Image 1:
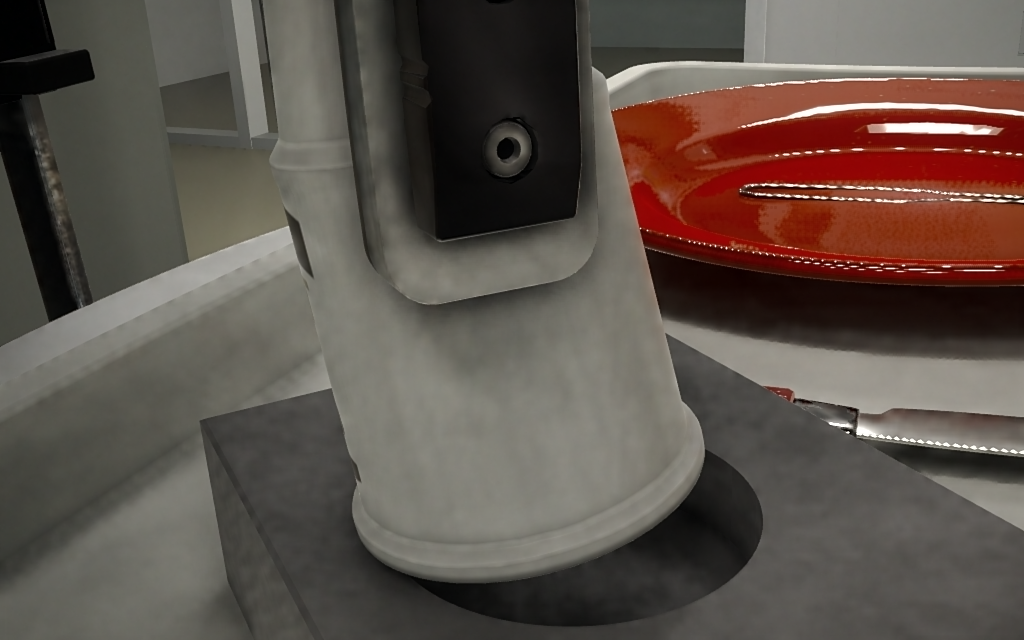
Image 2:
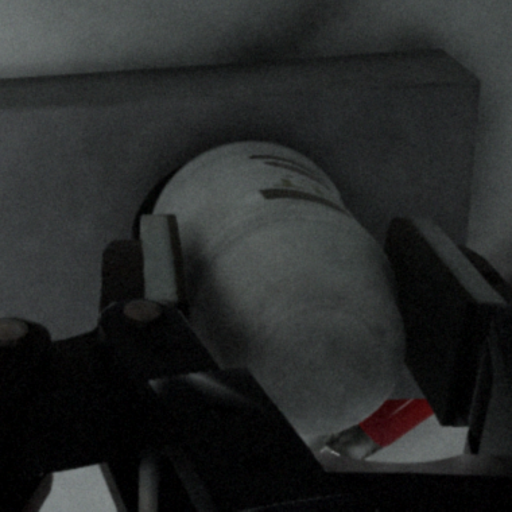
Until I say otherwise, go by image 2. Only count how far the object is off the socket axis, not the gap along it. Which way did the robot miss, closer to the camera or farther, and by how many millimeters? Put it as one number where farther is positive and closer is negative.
-4.0 mm
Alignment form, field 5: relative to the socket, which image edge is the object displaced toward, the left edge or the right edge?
Right edge
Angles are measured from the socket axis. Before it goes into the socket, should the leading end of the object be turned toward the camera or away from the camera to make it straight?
toward
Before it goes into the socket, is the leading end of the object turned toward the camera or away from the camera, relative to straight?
away
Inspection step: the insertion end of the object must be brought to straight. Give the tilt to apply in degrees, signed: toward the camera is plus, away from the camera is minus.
8°
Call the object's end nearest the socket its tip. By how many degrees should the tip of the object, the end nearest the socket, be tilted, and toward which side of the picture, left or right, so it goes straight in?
6° to the right
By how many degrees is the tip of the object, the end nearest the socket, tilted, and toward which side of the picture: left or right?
6° to the left
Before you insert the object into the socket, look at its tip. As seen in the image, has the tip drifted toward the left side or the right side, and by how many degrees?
The left side, 6 degrees
